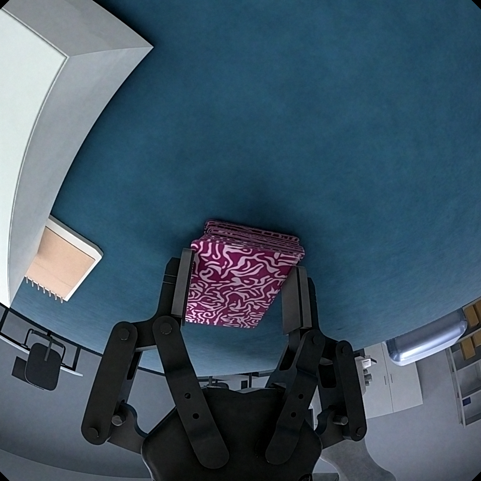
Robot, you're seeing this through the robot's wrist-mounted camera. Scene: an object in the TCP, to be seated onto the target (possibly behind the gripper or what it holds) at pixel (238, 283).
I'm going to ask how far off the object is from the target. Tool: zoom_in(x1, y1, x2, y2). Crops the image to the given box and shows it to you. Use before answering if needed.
zoom_in(110, 160, 360, 410)
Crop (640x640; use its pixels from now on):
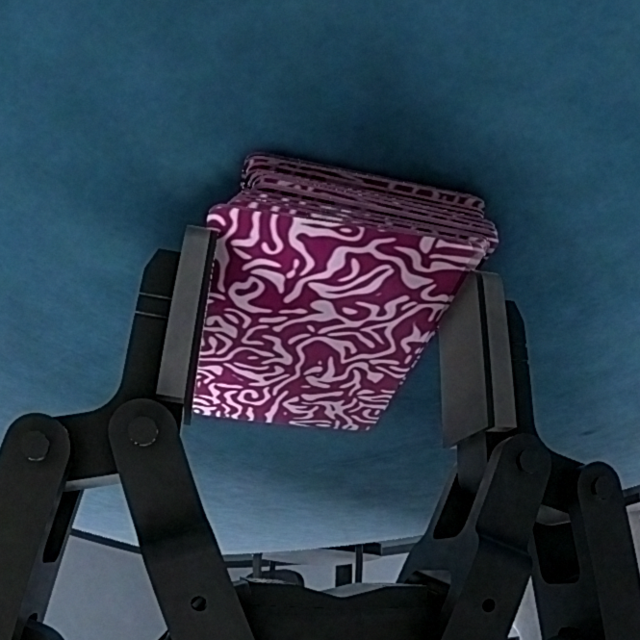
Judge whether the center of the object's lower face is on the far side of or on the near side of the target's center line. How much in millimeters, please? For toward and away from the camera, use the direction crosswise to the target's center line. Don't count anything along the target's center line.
Near side, 1 mm
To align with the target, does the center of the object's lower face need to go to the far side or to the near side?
Far side
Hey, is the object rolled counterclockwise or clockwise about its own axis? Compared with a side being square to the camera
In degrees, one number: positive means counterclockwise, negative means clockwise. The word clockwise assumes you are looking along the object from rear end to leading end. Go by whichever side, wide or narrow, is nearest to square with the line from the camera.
-15
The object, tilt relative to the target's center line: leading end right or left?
Left
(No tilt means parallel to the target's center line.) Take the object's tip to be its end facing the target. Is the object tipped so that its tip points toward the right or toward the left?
Its tip points toward the left.
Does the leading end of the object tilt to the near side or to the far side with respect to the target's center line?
Far side
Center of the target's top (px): (329, 316)
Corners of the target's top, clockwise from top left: (251, 183), (505, 237), (376, 393), (205, 367)
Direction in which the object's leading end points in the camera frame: [-0.02, -0.66, 0.75]
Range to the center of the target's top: 15.7 cm
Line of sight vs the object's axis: 54 deg
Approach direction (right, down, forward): [0.02, -0.74, 0.67]
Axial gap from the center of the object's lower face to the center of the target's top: 6 mm
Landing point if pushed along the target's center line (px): (319, 313)
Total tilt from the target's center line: 7 deg
